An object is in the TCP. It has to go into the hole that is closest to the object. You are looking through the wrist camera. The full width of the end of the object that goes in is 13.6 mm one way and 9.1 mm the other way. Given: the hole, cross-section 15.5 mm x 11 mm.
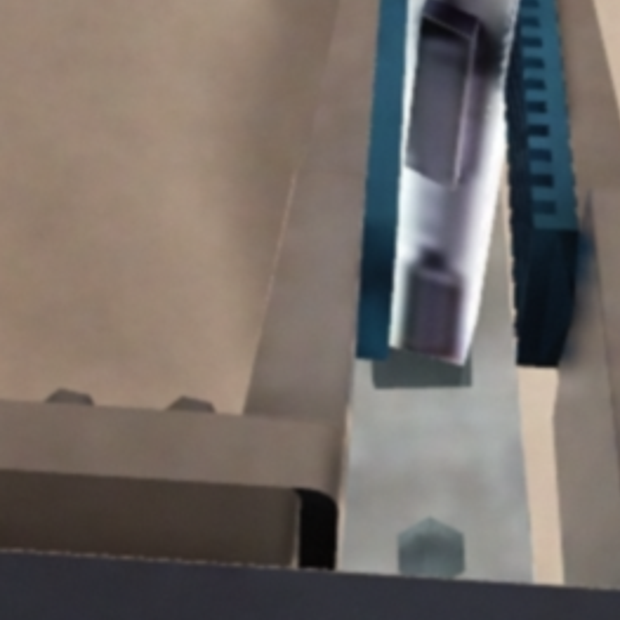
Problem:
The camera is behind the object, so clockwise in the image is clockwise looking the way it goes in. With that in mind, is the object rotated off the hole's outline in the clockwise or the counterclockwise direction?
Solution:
It's rotated off in the clockwise direction.
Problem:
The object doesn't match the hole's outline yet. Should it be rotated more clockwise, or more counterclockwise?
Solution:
It should be rotated more counterclockwise.
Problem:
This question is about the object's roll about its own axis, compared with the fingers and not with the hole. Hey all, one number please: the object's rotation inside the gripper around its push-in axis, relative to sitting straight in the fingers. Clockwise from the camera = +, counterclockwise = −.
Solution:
13°
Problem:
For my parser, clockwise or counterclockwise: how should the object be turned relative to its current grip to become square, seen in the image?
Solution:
counterclockwise
